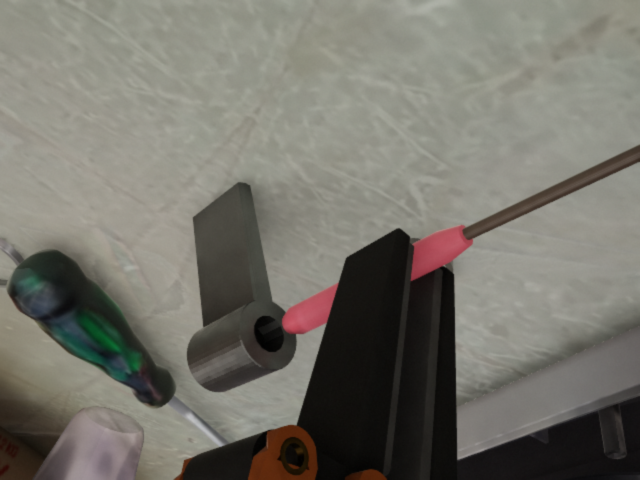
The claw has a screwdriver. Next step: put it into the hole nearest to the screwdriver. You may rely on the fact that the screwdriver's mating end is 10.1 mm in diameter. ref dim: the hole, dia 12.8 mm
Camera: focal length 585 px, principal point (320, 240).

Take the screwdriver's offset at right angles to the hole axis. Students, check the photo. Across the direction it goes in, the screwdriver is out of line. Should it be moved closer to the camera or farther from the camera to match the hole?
Closer

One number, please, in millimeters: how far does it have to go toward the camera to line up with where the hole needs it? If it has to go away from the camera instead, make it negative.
+4.7 mm
